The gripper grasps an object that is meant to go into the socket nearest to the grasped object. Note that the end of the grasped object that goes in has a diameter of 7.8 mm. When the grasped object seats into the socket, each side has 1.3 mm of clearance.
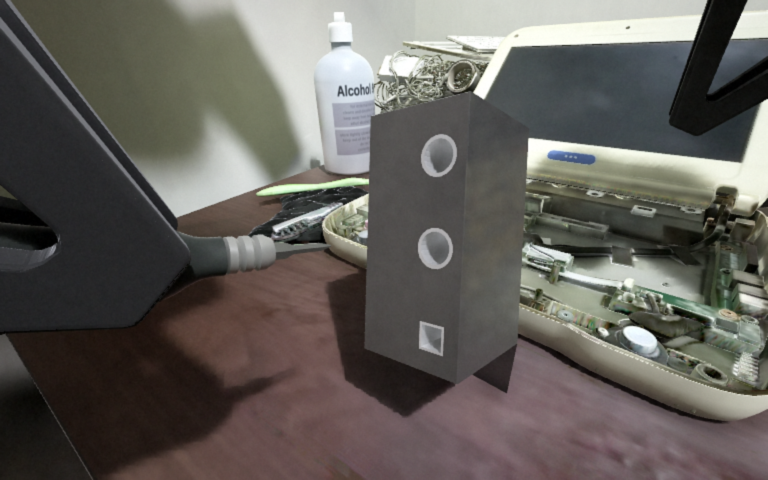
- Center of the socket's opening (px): (434, 248)
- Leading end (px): (330, 245)
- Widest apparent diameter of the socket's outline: 34 px
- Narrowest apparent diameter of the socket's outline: 28 px
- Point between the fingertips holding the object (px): (161, 267)
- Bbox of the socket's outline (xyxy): [420, 231, 449, 265]
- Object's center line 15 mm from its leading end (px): (270, 251)
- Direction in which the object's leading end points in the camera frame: [0.78, -0.07, 0.62]
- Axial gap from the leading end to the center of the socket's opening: 35.0 mm
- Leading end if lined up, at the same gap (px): (351, 255)
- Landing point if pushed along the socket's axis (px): (414, 241)

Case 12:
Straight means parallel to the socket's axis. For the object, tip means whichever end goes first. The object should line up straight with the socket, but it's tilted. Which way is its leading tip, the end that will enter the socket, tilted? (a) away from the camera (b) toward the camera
b

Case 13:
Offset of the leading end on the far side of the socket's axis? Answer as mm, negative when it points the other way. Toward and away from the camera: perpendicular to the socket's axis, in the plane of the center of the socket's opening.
7.6

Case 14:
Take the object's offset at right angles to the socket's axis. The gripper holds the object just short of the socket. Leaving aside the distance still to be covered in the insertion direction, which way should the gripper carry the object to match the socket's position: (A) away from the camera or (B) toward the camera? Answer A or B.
B

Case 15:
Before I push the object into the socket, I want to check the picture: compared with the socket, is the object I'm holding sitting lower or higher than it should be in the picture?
higher

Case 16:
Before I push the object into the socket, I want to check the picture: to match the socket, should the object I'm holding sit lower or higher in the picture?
lower

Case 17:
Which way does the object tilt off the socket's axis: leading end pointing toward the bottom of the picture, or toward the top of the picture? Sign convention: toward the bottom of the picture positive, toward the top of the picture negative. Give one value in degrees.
-2

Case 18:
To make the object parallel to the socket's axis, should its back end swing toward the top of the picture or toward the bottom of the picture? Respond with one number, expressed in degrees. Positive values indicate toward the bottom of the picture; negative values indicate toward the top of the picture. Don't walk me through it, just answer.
-2
